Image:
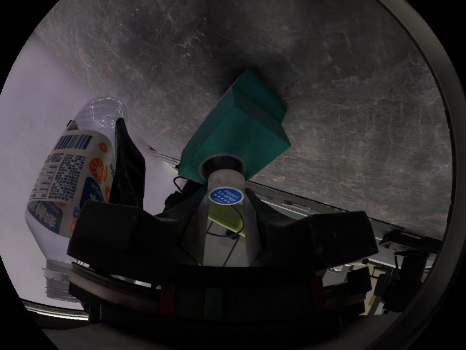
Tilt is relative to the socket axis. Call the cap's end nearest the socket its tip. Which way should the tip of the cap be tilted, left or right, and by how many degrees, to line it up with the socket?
Left, 4.5 degrees

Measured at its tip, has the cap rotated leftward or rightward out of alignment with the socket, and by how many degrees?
Rightward, 4.5°

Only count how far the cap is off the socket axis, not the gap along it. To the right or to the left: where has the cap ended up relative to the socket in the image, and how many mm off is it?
To the right, 2.8 mm

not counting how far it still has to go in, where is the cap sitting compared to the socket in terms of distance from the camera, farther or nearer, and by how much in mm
farther, 10.9 mm
